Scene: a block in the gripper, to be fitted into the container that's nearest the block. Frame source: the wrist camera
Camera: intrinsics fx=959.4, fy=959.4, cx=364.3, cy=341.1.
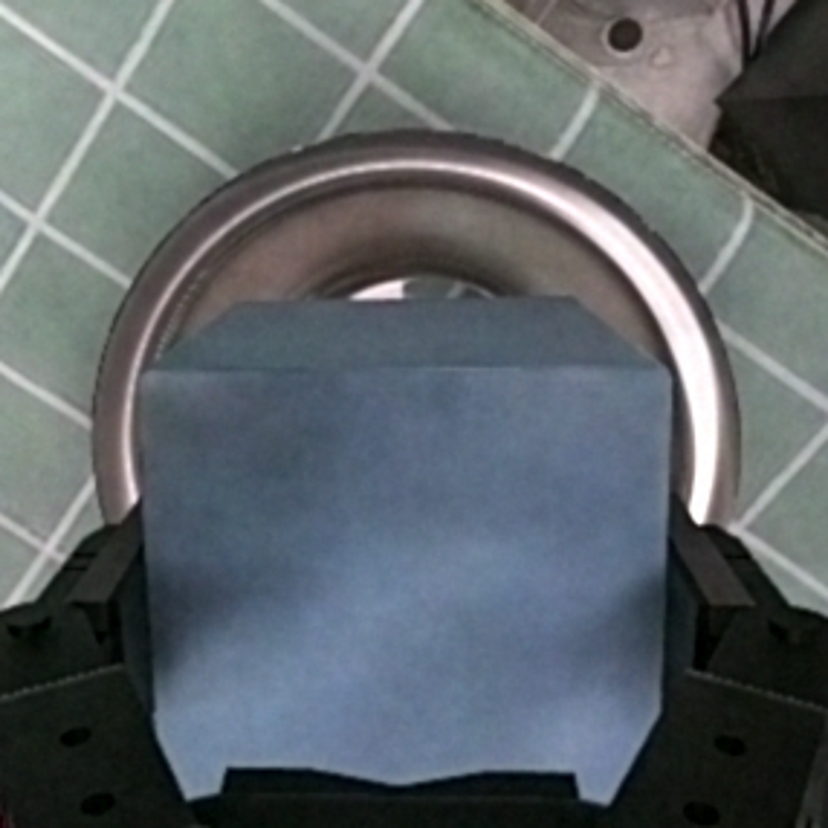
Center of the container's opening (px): (410, 462)
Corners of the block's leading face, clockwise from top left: (230, 300), (582, 294), (576, 635), (246, 634)
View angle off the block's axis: 17.9°
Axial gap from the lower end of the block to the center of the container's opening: 5.9 mm
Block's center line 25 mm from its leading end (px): (407, 516)
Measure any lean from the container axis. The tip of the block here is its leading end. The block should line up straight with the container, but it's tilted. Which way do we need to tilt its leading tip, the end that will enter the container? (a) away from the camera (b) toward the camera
b
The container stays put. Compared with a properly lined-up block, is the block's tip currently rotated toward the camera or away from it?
The tip is rotated 2.9° away from the camera.
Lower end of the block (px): (407, 471)
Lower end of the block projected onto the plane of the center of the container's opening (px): (407, 461)
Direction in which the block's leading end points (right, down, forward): [0.05, -0.18, 0.98]
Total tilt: 3.0°
